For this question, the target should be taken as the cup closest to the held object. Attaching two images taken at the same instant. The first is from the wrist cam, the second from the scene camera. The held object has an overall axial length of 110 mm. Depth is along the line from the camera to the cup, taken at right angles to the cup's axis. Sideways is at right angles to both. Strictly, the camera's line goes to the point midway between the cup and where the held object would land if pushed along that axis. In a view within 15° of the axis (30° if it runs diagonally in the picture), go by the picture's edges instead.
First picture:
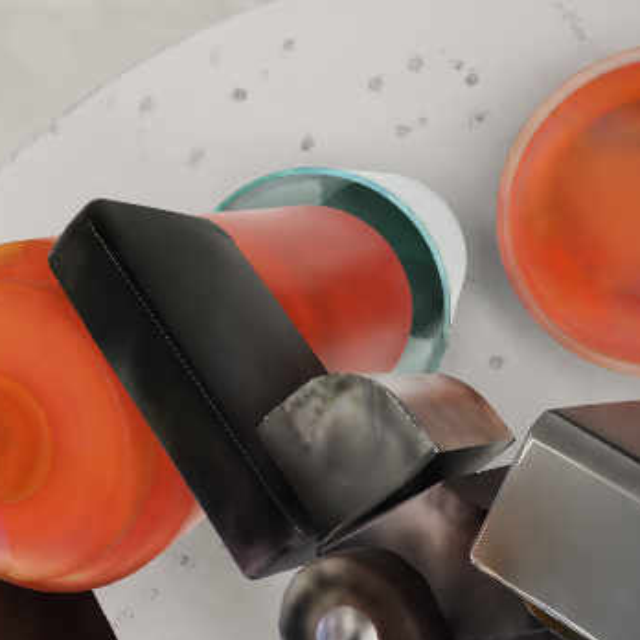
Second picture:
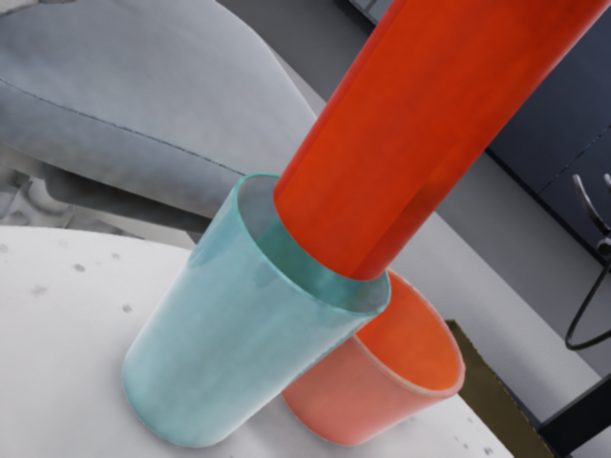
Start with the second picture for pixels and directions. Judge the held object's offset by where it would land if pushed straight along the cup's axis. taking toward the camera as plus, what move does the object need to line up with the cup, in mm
+1.7 mm
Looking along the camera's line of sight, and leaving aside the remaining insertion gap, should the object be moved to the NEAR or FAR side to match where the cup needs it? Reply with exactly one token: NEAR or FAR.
NEAR
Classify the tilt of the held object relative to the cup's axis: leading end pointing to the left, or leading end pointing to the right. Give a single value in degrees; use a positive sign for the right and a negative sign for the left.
0
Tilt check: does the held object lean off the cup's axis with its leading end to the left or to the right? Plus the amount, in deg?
0°
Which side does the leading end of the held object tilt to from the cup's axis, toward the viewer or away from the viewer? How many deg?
Away, 1°
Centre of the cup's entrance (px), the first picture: (309, 310)
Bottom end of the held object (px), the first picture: (312, 306)
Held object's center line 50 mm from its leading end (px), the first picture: (211, 376)
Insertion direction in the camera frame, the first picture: [0.29, -0.18, 0.94]
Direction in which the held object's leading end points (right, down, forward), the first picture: [0.29, -0.19, 0.94]
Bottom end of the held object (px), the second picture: (327, 229)
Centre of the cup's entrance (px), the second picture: (316, 239)
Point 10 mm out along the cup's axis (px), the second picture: (340, 211)
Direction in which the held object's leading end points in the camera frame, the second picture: [-0.58, 0.67, 0.46]
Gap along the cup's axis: 0.0032 m
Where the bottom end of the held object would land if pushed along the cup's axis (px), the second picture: (319, 238)
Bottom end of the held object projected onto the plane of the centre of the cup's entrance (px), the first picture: (317, 303)
